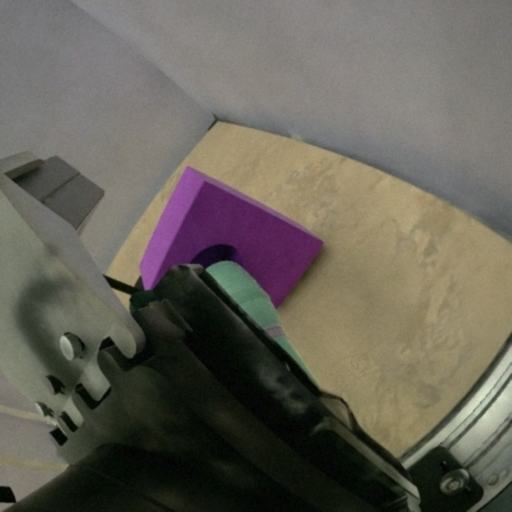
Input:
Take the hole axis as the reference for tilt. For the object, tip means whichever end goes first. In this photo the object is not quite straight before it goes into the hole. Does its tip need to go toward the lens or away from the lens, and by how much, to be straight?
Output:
Away from the lens, 8.5°
